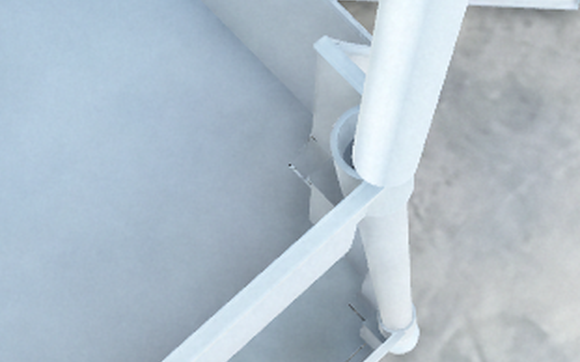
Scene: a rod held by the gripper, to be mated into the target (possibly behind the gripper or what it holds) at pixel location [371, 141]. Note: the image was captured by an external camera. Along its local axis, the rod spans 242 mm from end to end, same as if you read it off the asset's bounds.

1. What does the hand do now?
Tilt the rod's top 10° to the left and 10° nearer to the camera, pivoting on its bottom. Move the rod 2 mm to the left and 6 mm further from the camera. Then slide it straight in.
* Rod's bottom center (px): [385, 158]
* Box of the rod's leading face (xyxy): [351, 129, 417, 188]
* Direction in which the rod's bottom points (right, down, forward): [-0.21, 0.43, 0.88]
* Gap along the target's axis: 4 mm
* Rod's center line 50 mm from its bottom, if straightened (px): [375, 66]
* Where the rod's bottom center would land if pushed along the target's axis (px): [385, 163]
